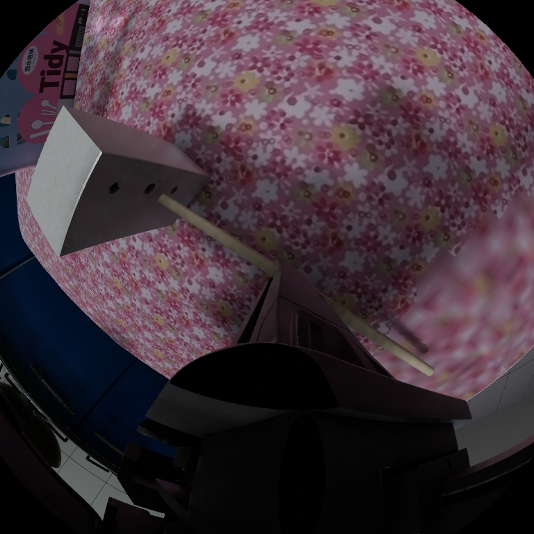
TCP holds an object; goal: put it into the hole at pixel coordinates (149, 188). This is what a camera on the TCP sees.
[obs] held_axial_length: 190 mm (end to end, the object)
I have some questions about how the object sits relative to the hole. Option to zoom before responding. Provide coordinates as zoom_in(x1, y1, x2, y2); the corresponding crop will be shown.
zoom_in(130, 160, 230, 260)
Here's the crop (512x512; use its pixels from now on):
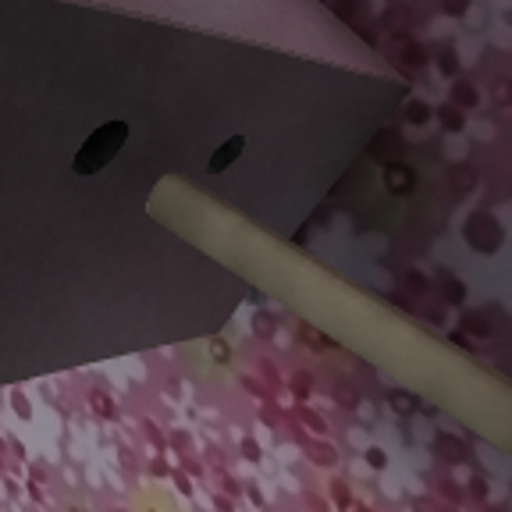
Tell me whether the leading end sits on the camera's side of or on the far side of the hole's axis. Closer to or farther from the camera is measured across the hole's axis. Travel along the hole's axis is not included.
far side
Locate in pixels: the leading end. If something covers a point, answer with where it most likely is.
(161, 191)
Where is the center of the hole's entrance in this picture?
(100, 148)
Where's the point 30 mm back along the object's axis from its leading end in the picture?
(452, 379)
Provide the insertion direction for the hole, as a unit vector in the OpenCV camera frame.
[-0.72, -0.69, -0.12]
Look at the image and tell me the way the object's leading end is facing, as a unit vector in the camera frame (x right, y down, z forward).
[-0.83, -0.54, -0.16]
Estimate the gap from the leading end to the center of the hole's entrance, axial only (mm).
3.2 mm
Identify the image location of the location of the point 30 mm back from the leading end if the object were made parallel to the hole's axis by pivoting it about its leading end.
(406, 435)
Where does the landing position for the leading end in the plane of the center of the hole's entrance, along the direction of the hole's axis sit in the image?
(137, 167)
